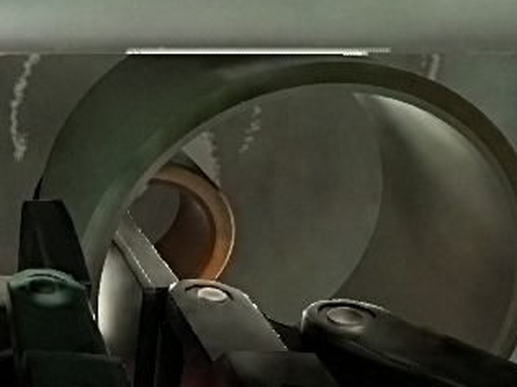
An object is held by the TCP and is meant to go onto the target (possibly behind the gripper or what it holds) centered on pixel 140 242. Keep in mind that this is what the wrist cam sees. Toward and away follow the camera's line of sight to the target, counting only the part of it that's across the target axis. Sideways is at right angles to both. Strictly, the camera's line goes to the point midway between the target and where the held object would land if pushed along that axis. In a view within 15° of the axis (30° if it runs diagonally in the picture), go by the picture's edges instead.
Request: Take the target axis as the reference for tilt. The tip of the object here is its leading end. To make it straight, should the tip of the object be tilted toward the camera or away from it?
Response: The tip should be tilted 3° toward the camera.
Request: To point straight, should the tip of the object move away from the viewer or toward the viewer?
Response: toward
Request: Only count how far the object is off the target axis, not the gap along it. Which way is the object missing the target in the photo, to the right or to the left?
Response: It's missing it to the right.
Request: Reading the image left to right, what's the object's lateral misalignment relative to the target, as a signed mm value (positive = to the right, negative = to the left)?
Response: +19.9 mm
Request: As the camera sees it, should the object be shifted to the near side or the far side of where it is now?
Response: the far side
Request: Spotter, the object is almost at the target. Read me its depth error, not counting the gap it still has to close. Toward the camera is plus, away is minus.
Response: +2.5 mm
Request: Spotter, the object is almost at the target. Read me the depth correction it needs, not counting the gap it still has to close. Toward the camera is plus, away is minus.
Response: -2.5 mm
